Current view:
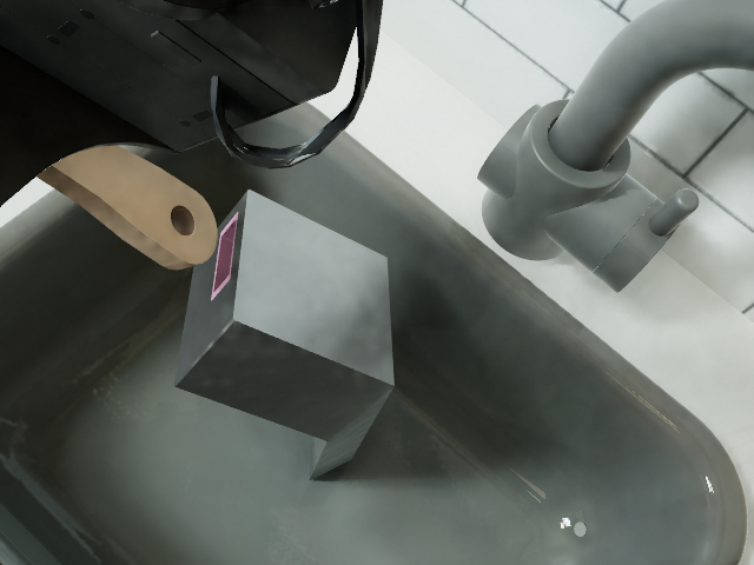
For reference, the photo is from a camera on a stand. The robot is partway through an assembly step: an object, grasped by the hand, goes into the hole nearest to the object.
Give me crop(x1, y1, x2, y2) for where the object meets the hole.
crop(0, 60, 300, 360)
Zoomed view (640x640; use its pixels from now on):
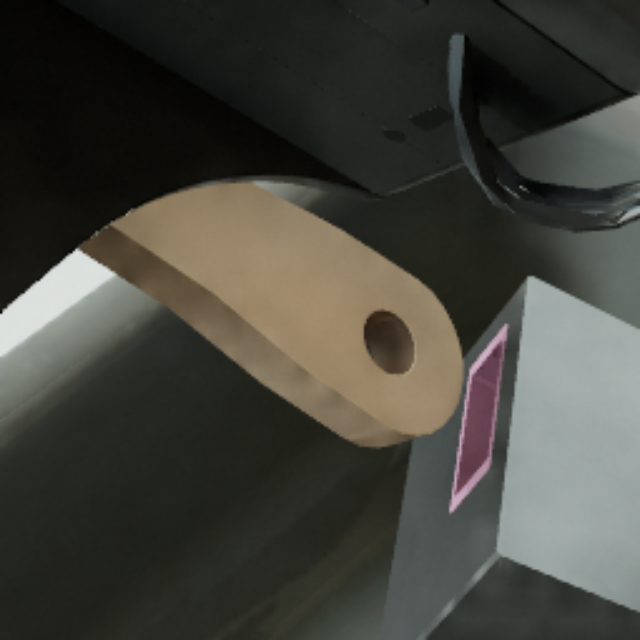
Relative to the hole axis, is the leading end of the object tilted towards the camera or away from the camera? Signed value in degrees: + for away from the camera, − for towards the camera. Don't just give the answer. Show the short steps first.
If it were straight, the object would be seen about 75° from end-on
It's seen about 54° from end-on
Its tail end leans 75 - 54 = 21° towards the camera, so its leading end points away from the camera
=> +21
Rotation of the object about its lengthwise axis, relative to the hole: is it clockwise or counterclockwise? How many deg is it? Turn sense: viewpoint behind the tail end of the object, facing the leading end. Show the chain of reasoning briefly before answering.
Across its leading end, its midline runs from [434, 433] to [448, 361]
Matched to the hole, that would run from [442, 429] to [439, 365]
So it's rolled about 16° clockwise
=> clockwise, 16°
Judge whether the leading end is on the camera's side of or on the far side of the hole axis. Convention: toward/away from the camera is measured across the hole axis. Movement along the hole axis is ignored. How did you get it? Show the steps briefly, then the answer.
Leading end at [441, 396], hole at [479, 415]
Gap along the axis ≈ 7.1 mm
Pushed straight in, it lands at [488, 418]
Its miss has a component of 9.2 px towards the camera
Scale that way ≈ 2.09 px/mm
Offset = 9.2 / 2.09 = 4.4 mm
=> camera's side
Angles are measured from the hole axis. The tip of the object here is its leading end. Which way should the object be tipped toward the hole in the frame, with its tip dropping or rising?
rising
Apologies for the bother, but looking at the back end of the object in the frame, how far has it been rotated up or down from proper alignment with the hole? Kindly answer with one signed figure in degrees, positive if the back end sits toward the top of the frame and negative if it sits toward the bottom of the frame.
+7°
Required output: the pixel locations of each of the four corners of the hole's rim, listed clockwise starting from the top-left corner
[503, 336], [488, 458], [454, 497], [471, 376]
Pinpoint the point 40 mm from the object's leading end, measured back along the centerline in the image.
[205, 243]
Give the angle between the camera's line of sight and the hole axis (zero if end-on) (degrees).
74°
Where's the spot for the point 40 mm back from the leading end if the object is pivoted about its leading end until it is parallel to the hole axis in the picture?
[151, 266]
